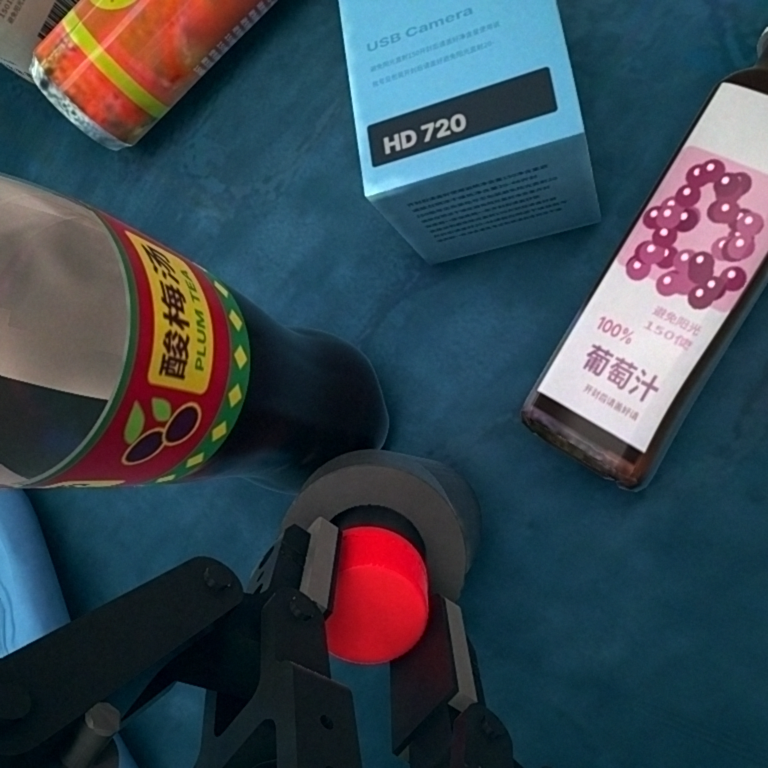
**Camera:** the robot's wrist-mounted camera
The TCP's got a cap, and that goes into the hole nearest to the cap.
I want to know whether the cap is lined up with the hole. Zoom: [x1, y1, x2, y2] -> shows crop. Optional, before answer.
[260, 440, 490, 670]
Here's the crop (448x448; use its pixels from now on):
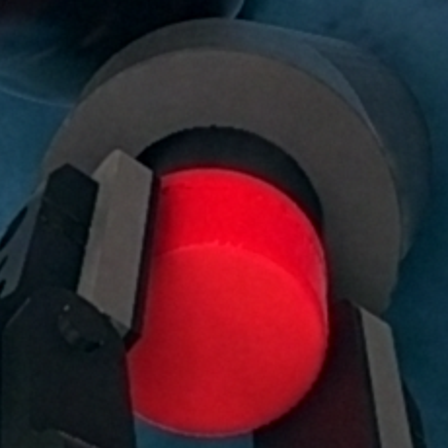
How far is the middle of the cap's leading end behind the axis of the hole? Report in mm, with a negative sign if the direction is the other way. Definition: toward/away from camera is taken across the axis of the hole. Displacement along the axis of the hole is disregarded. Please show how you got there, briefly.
Leading end at (210,269), hole at (215,234)
Gap along the axis ≈ 10.9 mm
Pushed straight in, it lands at (212,246)
Its miss has a component of 11.7 px away from the viewer
Scale that way ≈ 6.85 px/mm
Offset = 11.7 / 6.85 = 1.7 mm
Final answer: 1.7
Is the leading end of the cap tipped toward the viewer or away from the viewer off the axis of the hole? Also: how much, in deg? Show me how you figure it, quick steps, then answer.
Leading end at (210,269)
10 mm back along its center line: (208,312)
If it were straight, that would be at (209,292)
The difference has a component of 20.9 px away from the viewer
At about 7.61 px/mm, that's 20.9 / 7.61 = 2.7 mm
Its tail end leans asin(2.7 / 10) = 16° that way, so its leading end points toward the viewer
Final answer: toward, 16°
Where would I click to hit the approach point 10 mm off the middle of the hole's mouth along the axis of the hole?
(214,255)
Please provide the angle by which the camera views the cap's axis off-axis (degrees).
33°
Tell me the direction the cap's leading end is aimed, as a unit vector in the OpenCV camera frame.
[0.02, -0.31, 0.95]
